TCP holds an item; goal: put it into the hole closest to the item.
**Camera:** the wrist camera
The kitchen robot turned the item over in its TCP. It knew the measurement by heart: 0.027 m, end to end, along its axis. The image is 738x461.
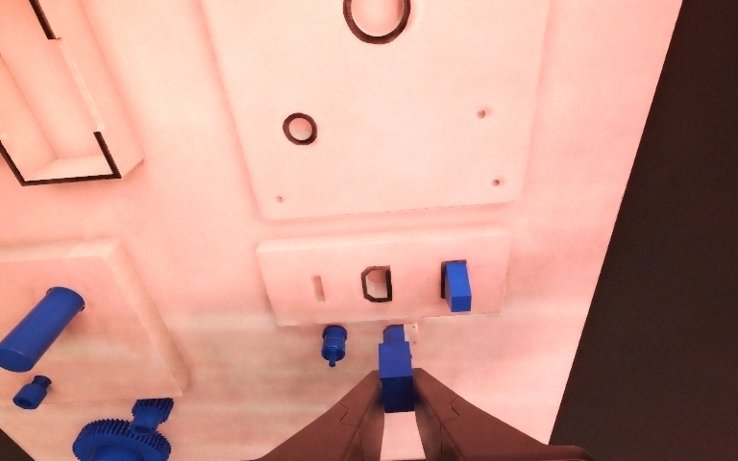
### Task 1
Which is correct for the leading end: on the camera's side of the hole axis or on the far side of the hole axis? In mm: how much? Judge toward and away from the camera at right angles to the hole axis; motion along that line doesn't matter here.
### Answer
3 mm to the far side

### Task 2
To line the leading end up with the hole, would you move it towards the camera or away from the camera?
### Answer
Towards
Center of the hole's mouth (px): (376, 285)
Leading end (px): (394, 339)
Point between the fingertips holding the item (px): (400, 376)
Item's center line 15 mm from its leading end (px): (396, 368)
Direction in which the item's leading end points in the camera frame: [0.00, -0.54, 0.84]
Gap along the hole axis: 31 mm
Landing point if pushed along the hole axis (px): (390, 289)
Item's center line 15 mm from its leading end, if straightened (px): (396, 369)
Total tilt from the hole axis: 1°
